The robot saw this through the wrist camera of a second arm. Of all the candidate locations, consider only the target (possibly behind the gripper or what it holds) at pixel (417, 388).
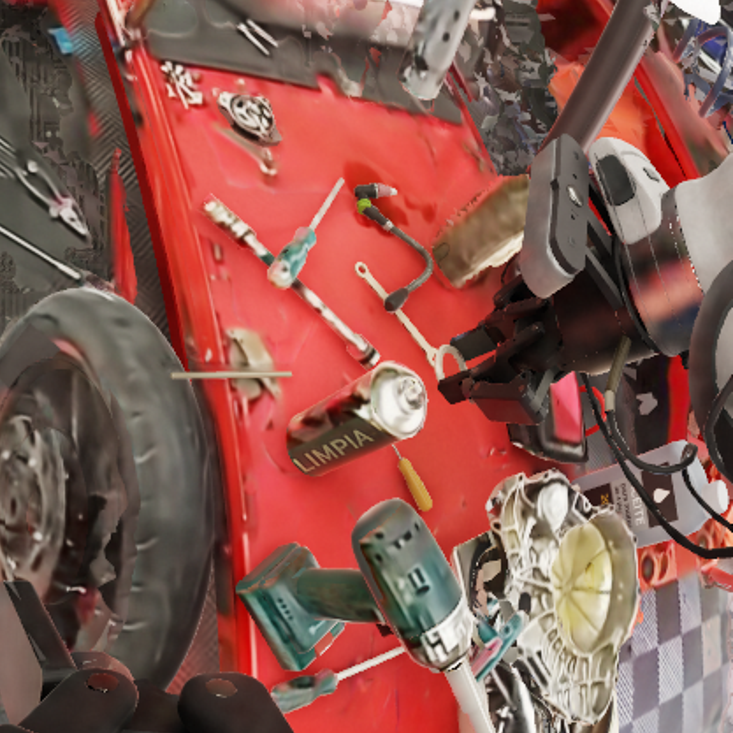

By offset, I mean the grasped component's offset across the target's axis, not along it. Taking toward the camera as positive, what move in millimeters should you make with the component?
8.7 mm
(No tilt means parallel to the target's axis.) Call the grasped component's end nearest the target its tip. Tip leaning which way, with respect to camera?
Toward the camera.
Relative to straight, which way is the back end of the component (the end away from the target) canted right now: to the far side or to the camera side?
Far side
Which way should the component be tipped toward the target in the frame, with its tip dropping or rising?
dropping
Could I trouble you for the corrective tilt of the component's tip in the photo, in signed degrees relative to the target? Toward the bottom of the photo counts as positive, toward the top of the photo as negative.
+7°
